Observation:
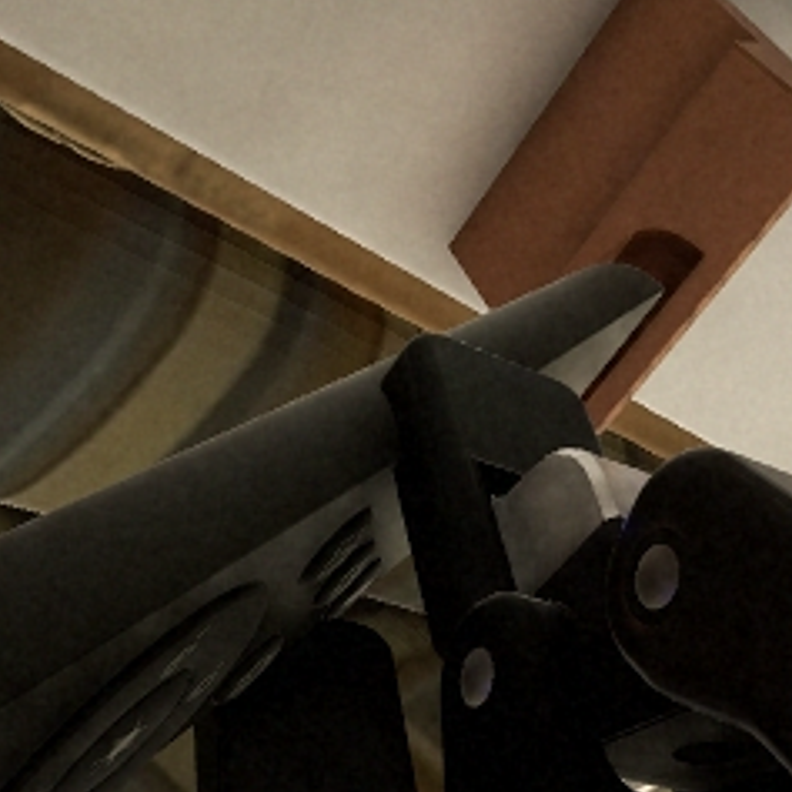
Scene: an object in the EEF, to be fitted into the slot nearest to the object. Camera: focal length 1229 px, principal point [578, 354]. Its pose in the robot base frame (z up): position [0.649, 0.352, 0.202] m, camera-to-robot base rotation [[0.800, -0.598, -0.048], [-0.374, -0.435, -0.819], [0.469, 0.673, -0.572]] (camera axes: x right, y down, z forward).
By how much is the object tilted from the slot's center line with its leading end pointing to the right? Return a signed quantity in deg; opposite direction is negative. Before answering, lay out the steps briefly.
Leading end at [566, 347]
50 mm back along its center line: [422, 435]
If it were straight, that would be at [430, 437]
The difference has a component of 8.2 px to the left
At about 7.33 px/mm, that's 8.2 / 7.33 = 1.1 mm
Its rear end leans asin(1.1 / 50) = 1° that way, so its leading end points to the right
Answer: 1

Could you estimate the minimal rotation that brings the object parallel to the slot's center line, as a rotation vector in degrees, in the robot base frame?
[1, 1, -1]

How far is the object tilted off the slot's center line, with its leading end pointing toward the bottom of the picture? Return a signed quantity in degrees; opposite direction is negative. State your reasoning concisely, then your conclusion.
Leading end at [566, 347]
50 mm back along its center line: [422, 435]
If it were straight, that would be at [430, 437]
The difference has a component of 1.5 px toward the top of the picture
At about 7.68 px/mm, that's 1.5 / 7.68 = 0.2 mm
Its rear end leans asin(0.2 / 50) = 0° that way
Answer: 0

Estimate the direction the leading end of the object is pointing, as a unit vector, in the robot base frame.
[0.37, -0.78, -0.51]

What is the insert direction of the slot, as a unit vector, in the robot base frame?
[0.36, -0.77, -0.52]
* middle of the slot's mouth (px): [612, 306]
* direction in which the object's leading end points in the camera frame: [0.35, -0.22, 0.91]
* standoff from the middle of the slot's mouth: 42.7 mm
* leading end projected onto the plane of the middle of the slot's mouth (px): [641, 297]
